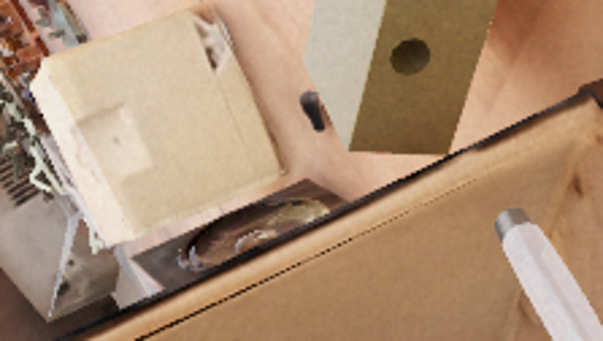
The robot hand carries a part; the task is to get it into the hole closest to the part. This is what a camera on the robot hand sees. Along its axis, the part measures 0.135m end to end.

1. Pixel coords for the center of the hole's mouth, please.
(410, 57)
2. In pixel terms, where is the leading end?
(510, 221)
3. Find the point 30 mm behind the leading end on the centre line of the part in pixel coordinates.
(558, 301)
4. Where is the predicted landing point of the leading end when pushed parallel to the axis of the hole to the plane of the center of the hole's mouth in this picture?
(414, 58)
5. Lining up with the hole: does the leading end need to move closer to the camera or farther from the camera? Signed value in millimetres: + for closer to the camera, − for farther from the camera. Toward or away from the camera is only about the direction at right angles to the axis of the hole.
1.0
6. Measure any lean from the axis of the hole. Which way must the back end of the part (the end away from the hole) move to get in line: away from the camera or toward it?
Away from the camera
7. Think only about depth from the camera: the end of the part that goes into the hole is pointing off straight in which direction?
Away from the camera
